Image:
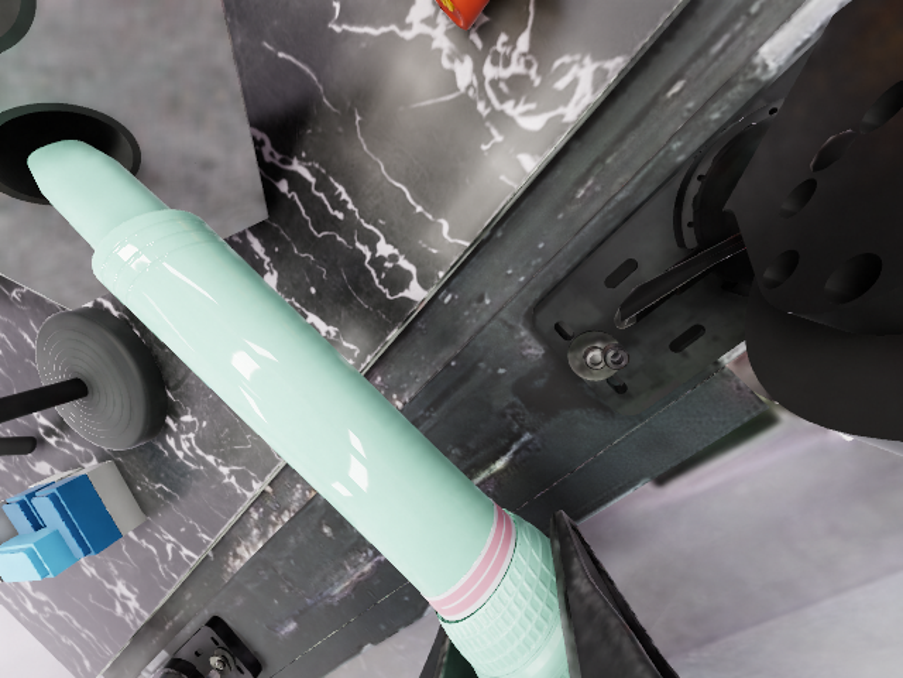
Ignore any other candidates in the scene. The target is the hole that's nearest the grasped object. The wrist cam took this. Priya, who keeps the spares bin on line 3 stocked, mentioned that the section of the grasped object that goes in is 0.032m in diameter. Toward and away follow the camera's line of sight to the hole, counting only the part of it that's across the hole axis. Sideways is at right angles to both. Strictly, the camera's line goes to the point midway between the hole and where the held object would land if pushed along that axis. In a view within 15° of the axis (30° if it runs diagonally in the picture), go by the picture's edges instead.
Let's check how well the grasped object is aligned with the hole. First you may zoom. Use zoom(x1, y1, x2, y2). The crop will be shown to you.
zoom(0, 0, 550, 550)
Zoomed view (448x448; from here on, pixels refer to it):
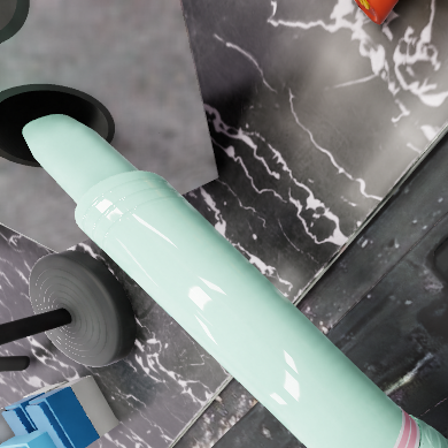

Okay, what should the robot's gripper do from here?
Tilt the grasped object's back end 5° to the left, pivoting on its leading end. Move the grasped object 1 mm to the right and 7 mm further from the camera. Then guide it straight in.

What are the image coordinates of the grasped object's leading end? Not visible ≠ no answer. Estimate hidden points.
(52, 131)

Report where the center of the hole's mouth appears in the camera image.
(55, 130)

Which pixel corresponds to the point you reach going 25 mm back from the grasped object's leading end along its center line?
(104, 182)

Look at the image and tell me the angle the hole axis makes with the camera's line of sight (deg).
47°

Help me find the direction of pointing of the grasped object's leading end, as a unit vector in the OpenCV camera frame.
[-0.70, -0.71, -0.07]

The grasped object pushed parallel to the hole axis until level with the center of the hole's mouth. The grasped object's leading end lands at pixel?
(40, 117)
